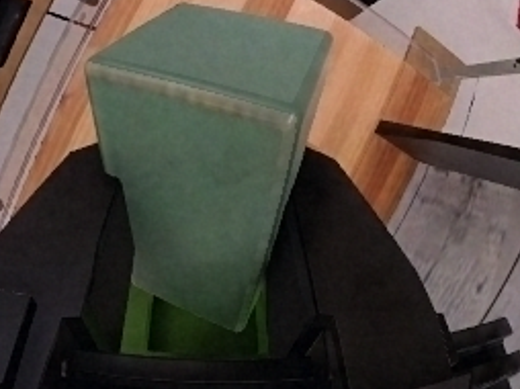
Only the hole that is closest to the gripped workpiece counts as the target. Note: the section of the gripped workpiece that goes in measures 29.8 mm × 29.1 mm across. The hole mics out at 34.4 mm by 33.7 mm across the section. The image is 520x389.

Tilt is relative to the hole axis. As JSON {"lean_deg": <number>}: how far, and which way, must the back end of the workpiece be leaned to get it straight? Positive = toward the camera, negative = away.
{"lean_deg": -3}

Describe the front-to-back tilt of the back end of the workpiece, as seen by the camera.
Leaning toward the camera

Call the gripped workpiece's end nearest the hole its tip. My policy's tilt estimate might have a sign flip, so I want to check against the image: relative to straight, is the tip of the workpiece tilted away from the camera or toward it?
The tip is tilted away from the camera.

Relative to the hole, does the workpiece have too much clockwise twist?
Yes.

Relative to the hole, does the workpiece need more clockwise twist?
No.

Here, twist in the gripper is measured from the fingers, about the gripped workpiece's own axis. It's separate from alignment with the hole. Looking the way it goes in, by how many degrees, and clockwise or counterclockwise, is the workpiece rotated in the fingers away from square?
It's rotated 25° clockwise away from square.

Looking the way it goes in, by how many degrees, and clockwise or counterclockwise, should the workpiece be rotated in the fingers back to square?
It should be rotated 25° counterclockwise back to square.
